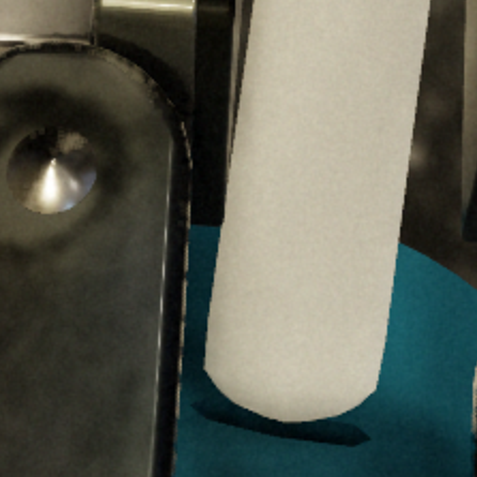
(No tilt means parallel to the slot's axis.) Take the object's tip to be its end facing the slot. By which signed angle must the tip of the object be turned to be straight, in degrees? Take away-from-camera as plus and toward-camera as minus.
-14°
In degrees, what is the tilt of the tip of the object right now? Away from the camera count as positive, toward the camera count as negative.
+14°
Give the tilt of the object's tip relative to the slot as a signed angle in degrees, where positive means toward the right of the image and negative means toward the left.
+5°
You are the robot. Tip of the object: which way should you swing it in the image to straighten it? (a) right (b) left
b
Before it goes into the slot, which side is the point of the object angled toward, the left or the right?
It's angled toward the right.
